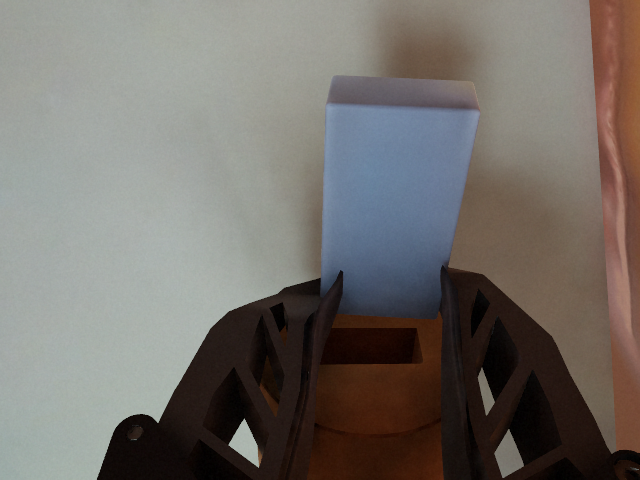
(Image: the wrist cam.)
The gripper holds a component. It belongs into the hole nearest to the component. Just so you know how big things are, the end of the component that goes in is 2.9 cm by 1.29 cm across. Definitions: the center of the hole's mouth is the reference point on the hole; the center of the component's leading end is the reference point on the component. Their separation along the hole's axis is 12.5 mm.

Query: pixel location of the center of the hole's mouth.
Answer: [364, 345]
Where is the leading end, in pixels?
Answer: [378, 302]
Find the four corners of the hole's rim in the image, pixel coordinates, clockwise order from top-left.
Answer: [306, 328], [416, 328], [425, 364], [307, 364]
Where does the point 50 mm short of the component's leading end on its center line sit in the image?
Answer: [398, 124]
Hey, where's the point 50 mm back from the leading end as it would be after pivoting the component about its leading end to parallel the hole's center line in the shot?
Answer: [397, 113]
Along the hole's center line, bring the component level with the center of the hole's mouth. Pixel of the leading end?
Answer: [375, 339]
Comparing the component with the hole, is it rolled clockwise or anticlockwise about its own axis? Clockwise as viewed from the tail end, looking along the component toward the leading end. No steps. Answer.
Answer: Clockwise
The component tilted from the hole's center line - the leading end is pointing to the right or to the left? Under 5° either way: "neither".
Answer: neither
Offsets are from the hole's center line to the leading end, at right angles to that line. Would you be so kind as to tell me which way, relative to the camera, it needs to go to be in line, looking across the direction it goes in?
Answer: Toward the camera
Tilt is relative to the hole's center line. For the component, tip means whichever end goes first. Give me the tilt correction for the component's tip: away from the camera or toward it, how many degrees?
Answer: Toward the camera, 6°
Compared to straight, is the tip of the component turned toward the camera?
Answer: No
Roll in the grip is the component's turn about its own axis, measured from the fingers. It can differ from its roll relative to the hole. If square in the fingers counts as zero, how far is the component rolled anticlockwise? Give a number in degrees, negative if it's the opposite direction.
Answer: 0
